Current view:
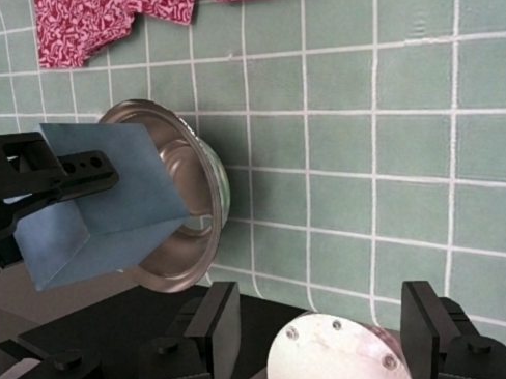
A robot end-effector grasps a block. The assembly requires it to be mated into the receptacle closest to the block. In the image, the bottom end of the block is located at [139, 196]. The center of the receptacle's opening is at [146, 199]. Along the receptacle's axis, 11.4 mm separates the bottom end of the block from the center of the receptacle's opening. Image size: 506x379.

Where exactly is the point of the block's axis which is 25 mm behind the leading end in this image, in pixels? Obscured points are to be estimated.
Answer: [106, 200]
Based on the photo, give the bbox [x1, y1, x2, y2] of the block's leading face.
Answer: [95, 122, 192, 266]
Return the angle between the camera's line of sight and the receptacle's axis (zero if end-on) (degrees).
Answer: 50
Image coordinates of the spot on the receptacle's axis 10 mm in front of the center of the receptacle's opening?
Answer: [134, 202]
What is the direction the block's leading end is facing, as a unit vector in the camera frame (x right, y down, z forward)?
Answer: [0.56, -0.11, 0.82]
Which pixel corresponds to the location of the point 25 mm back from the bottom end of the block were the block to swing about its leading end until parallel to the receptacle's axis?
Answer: [108, 204]
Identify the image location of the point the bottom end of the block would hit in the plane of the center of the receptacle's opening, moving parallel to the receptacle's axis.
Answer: [153, 193]
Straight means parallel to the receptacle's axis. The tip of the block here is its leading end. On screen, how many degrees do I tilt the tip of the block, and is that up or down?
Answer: 5°, up
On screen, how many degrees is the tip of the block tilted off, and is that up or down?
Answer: 5°, down
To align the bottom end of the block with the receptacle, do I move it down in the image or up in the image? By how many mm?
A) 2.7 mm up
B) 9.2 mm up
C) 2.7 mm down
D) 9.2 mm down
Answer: C
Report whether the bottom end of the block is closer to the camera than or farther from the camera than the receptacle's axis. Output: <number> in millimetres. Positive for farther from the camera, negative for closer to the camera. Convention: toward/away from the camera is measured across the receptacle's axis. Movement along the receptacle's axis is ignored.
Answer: -8.1
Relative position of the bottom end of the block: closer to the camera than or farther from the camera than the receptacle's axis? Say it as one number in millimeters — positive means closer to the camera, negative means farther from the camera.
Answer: 8.1
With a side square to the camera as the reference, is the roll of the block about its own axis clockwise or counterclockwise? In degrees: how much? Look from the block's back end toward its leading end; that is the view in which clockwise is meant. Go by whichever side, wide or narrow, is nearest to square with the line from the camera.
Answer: 27° counterclockwise
